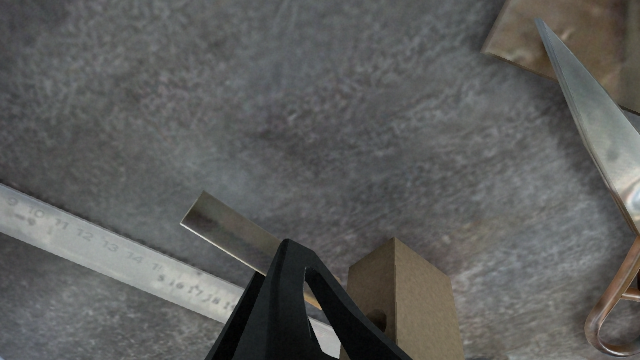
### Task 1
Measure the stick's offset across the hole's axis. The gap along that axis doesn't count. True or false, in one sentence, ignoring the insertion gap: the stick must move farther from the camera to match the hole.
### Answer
False, it must not move farther from the camera.
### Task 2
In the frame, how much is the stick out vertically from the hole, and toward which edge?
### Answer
2.8 mm, toward the top edge
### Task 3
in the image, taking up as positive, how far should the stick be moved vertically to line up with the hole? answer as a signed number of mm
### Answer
-2.8 mm
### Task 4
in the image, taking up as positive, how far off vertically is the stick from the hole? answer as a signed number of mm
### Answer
+2.8 mm
